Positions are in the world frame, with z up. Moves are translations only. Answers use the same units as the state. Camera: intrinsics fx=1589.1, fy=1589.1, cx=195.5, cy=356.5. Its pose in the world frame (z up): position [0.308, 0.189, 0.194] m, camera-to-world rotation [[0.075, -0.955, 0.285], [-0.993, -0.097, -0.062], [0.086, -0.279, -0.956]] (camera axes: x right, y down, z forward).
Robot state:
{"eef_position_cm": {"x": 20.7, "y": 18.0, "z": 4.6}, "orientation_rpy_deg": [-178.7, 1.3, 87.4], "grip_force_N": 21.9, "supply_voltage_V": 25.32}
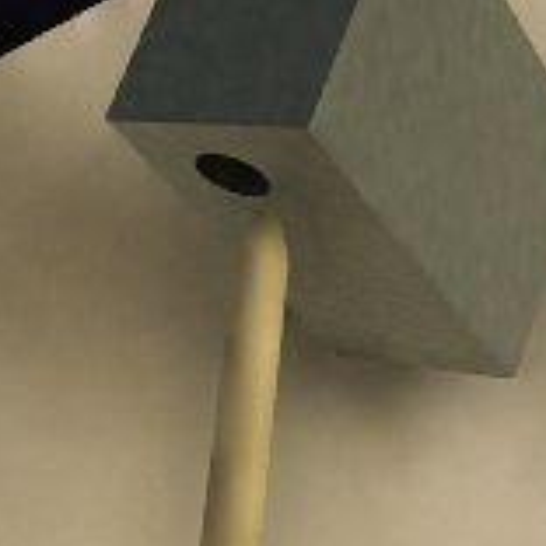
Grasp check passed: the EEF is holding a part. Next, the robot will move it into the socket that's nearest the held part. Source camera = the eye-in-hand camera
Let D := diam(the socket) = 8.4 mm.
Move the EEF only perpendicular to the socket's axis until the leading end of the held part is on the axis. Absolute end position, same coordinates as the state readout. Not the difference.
{"x": 20.8, "y": 18.5, "z": 4.7}
